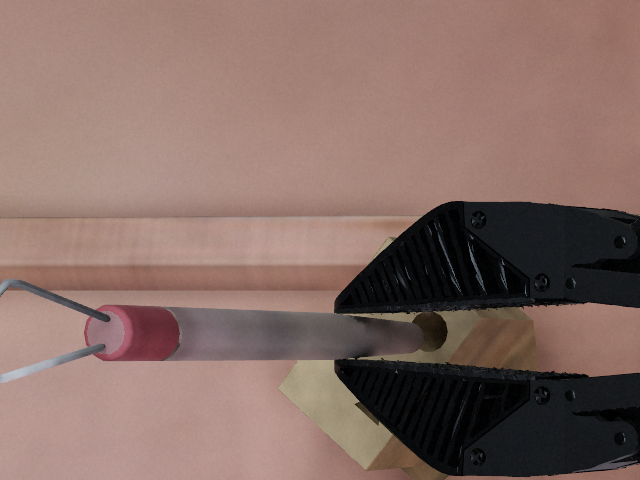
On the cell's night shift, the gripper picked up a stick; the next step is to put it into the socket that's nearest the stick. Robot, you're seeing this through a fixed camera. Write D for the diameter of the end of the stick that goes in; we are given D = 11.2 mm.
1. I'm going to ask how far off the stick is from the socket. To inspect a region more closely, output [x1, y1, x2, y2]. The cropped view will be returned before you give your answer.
[360, 300, 480, 420]
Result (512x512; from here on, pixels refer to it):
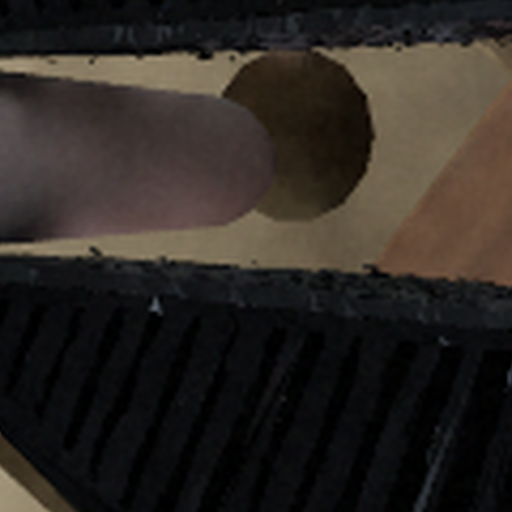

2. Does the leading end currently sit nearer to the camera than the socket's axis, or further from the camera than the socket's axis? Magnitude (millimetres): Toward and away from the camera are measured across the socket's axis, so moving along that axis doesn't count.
Nearer, 2 mm

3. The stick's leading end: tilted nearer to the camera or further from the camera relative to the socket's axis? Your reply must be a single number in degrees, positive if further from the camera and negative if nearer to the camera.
0

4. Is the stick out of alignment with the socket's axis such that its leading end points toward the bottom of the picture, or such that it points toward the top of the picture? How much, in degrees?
0 degrees

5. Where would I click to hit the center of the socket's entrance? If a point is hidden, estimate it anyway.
(292, 134)

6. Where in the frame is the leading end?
(234, 161)

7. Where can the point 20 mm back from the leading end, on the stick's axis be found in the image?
(113, 159)

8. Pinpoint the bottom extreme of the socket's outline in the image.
(290, 222)

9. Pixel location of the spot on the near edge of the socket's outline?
(374, 137)

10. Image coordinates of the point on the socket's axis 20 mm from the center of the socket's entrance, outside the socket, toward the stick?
(174, 130)

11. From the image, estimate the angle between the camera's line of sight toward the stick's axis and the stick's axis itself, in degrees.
23 degrees

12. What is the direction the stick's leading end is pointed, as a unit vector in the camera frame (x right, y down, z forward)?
[0.43, 0.05, 0.90]

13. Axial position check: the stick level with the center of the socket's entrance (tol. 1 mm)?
No

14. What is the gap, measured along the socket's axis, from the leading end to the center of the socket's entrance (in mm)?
14 mm

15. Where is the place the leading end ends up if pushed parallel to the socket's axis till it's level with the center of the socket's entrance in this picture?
(314, 164)
